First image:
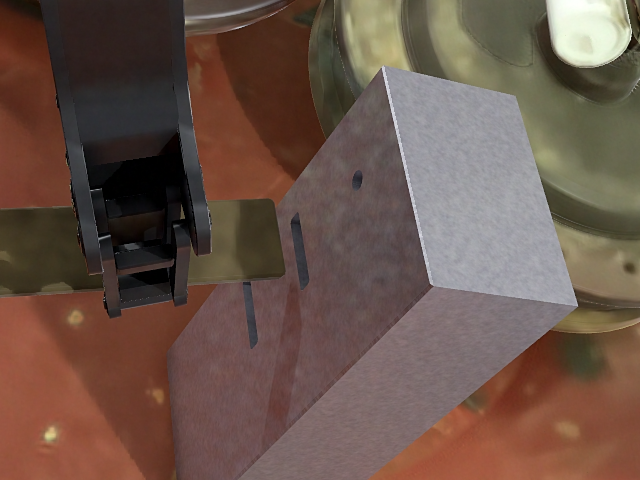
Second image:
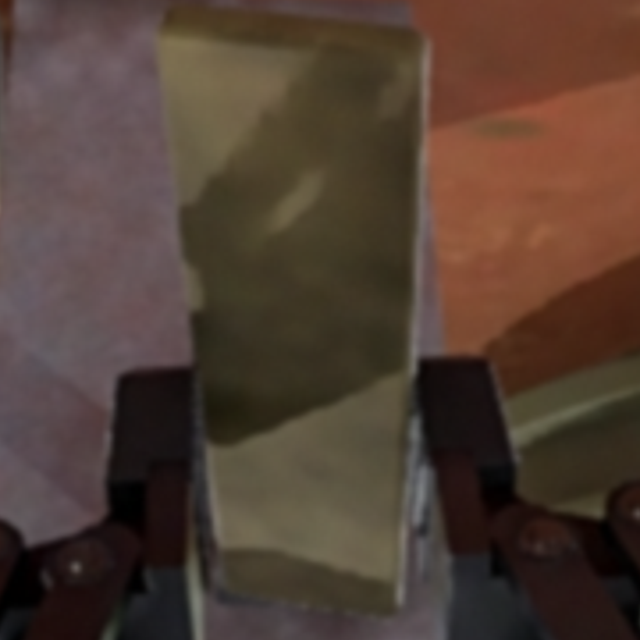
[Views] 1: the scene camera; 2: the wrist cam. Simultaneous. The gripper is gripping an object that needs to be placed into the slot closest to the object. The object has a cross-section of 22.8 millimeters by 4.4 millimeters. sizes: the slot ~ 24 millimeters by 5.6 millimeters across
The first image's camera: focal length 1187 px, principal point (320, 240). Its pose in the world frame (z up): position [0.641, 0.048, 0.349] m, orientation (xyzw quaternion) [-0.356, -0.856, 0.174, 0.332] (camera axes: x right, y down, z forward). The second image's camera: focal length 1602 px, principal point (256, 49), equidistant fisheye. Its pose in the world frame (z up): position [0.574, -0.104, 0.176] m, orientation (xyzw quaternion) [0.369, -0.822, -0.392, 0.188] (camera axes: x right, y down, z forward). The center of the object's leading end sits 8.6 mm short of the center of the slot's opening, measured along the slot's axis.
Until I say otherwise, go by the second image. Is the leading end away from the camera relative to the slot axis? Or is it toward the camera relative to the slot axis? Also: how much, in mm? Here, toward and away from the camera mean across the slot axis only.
toward, 4.0 mm

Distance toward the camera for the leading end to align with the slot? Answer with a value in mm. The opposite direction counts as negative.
-4.0

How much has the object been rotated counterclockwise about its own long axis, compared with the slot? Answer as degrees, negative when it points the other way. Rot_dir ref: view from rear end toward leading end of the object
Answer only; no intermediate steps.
-14.0

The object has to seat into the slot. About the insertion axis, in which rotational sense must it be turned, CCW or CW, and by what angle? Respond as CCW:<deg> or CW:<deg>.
CCW:14.0

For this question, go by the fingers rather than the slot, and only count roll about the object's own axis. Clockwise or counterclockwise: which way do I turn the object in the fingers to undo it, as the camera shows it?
counterclockwise

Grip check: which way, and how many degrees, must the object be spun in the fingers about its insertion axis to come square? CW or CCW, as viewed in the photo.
CCW 14.5°

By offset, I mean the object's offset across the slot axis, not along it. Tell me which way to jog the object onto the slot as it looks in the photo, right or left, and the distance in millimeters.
Left, 1.3 millimeters

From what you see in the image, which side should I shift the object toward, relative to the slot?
The left

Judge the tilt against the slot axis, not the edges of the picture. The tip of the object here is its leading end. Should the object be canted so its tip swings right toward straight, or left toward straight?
Left

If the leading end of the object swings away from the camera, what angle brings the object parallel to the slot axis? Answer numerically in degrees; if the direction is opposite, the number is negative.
7.6
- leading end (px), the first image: (278, 238)
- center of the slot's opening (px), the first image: (299, 250)
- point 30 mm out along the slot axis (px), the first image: (201, 236)
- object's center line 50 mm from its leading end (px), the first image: (98, 247)
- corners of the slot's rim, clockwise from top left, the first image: (298, 210), (309, 282), (301, 292), (290, 221)
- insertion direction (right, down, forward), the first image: [0.88, 0.13, 0.45]
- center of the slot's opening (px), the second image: (303, 586)
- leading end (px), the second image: (311, 594)
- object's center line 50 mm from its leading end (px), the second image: (303, 362)
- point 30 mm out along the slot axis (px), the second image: (328, 501)
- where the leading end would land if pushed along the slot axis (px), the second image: (305, 615)
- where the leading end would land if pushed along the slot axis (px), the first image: (306, 242)

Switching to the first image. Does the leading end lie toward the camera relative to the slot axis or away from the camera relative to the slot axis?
toward

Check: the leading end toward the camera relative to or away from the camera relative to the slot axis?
toward
